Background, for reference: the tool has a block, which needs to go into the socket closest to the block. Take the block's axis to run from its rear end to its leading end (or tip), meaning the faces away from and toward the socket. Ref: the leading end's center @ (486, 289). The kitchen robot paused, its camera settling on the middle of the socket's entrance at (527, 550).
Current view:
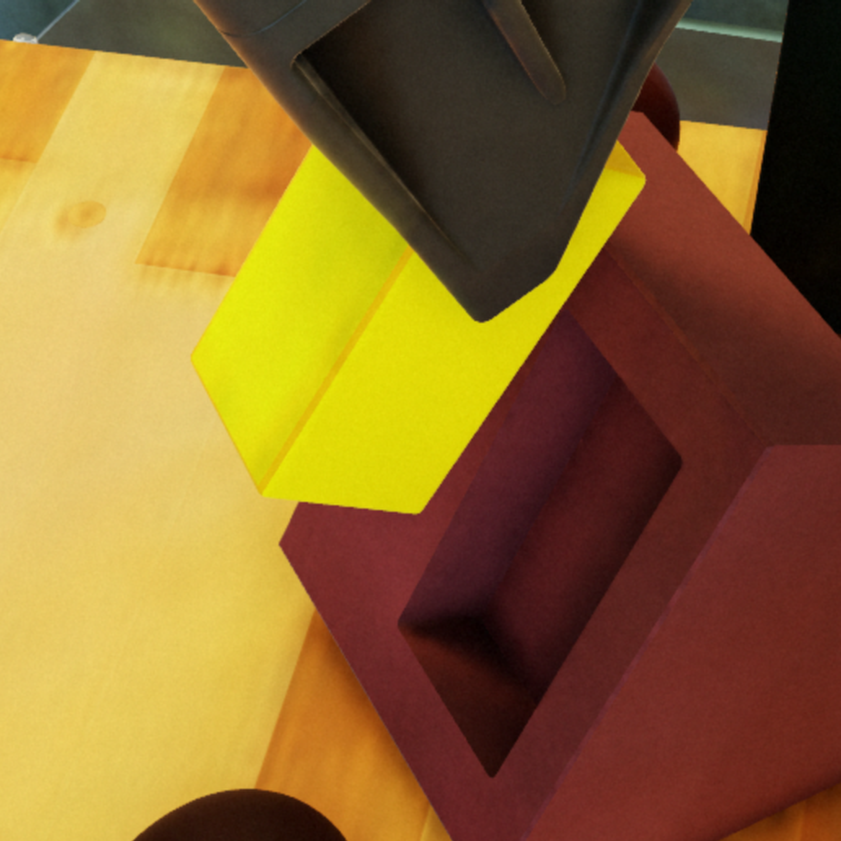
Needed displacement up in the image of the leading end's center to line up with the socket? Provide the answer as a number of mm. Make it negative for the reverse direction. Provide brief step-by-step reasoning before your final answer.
Leading end at (486, 289), socket at (527, 550)
Gap along the axis ≈ 14.0 mm
Pushed straight in, it lands at (564, 293)
Its miss has a component of 256.7 px up in the image
Scale that way ≈ 6.99 px/mm
Offset = 256.7 / 6.99 = 36.7 mm
Answer: -36.7

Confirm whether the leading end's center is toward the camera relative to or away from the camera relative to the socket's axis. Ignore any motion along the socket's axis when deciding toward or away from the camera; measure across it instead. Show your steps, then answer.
Leading end at (486, 289), socket at (527, 550)
Gap along the axis ≈ 14.0 mm
Pushed straight in, it lands at (564, 293)
Its miss has a component of 37.2 px toward the camera
Scale that way ≈ 4.4 px/mm
Offset = 37.2 / 4.4 = 8.5 mm
Answer: toward

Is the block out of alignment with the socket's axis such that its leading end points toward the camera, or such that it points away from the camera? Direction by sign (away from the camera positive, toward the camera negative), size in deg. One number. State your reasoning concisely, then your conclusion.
Leading end at (486, 289)
20 mm back along its center line: (370, 266)
If it were straight, that would be at (365, 284)
The difference has a component of 4.6 px toward the camera
At about 4.3 px/mm, that's 4.6 / 4.3 = 1.1 mm
Its rear end leans asin(1.1 / 20) = 3° that way, so its leading end points away from the camera
Answer: 3

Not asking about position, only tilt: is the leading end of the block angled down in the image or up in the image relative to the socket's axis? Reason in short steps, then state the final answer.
Leading end at (486, 289)
20 mm back along its center line: (370, 266)
If it were straight, that would be at (365, 284)
The difference has a component of 17.5 px up in the image
At about 7.64 px/mm, that's 17.5 / 7.64 = 2.3 mm
Its rear end leans asin(2.3 / 20) = 7° that way, so its leading end points down in the image
Answer: down

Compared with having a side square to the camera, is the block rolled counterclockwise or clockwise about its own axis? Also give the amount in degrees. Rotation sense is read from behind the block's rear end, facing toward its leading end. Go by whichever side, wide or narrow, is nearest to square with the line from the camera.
32° clockwise

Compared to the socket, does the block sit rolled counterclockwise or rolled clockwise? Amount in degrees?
1° clockwise
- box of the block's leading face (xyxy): [343, 51, 652, 518]
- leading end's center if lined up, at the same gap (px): (449, 553)
